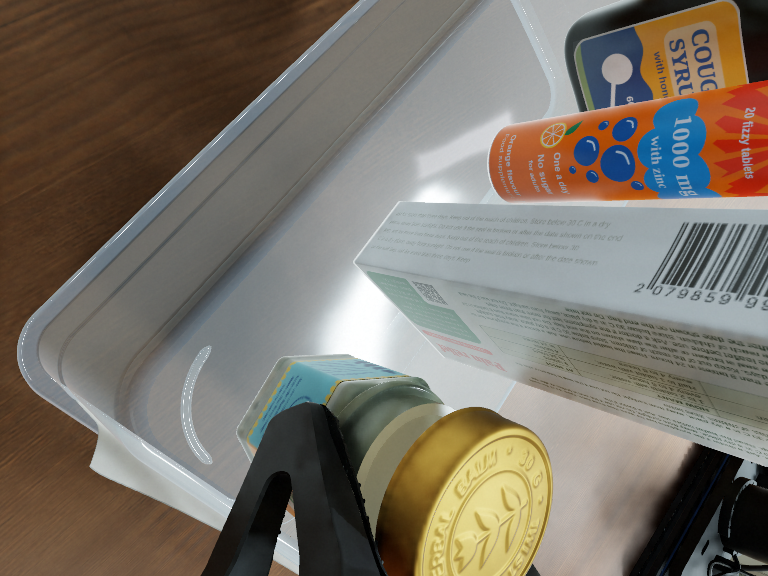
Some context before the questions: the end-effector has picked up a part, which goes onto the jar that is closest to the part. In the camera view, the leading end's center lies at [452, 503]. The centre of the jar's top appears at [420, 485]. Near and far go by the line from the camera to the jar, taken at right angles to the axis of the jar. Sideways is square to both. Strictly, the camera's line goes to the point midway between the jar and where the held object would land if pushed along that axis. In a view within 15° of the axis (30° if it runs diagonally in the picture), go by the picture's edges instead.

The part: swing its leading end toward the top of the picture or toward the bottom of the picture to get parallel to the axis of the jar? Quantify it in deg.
2 degrees down
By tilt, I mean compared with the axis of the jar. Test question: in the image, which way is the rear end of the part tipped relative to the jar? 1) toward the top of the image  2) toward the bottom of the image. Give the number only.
2
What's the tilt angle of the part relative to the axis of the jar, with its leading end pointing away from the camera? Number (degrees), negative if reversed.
-3
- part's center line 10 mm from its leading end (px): [491, 527]
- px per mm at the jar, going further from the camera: 3.2
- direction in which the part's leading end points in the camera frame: [-0.63, -0.15, 0.76]
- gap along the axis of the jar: 9.8 mm
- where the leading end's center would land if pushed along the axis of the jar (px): [420, 485]
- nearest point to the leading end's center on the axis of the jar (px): [452, 503]
